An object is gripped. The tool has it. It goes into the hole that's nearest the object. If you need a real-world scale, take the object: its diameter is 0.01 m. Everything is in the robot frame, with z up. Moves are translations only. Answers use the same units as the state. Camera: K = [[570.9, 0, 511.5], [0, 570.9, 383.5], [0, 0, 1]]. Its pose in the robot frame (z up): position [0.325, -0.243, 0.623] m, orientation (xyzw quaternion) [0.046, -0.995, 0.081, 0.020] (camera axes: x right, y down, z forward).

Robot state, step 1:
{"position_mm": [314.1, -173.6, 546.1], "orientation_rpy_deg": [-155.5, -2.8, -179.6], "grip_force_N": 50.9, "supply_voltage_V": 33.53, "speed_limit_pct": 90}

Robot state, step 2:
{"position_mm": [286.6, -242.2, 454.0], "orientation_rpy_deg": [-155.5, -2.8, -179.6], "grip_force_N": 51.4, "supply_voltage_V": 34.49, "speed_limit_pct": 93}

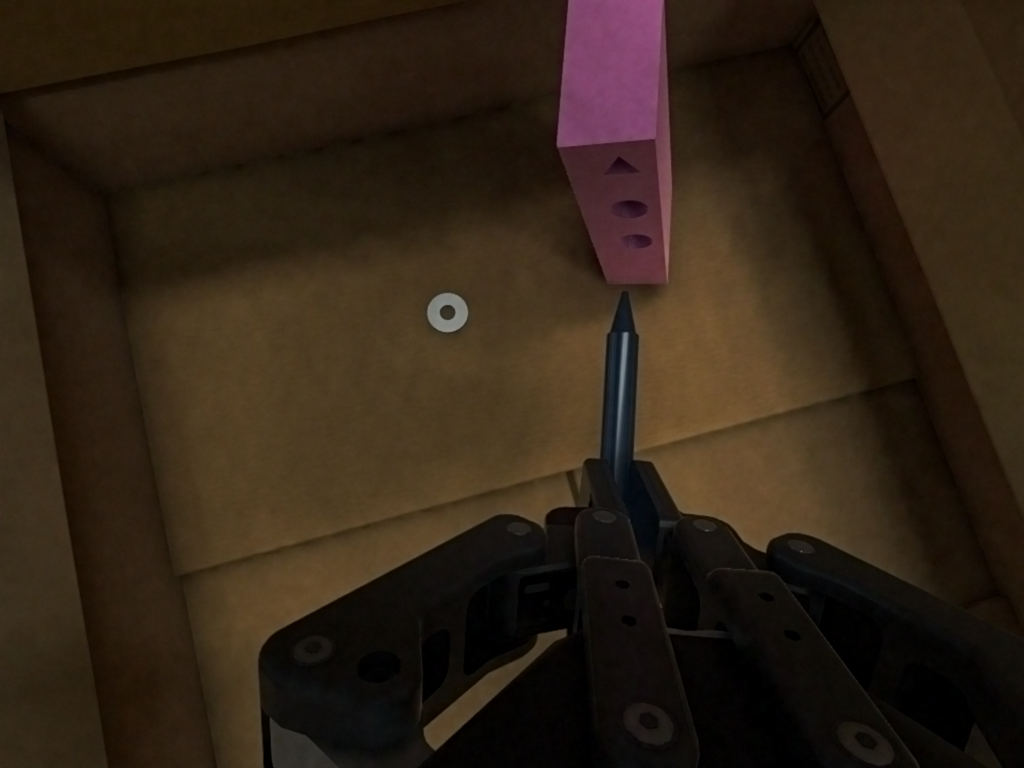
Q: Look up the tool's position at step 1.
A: [314.1, -173.6, 546.1]
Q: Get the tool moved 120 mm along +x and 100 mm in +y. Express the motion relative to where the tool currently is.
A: [120.0, 100.0, 0.0]
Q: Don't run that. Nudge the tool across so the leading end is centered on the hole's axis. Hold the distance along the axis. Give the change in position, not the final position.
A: [-0.8, 0.0, -4.3]
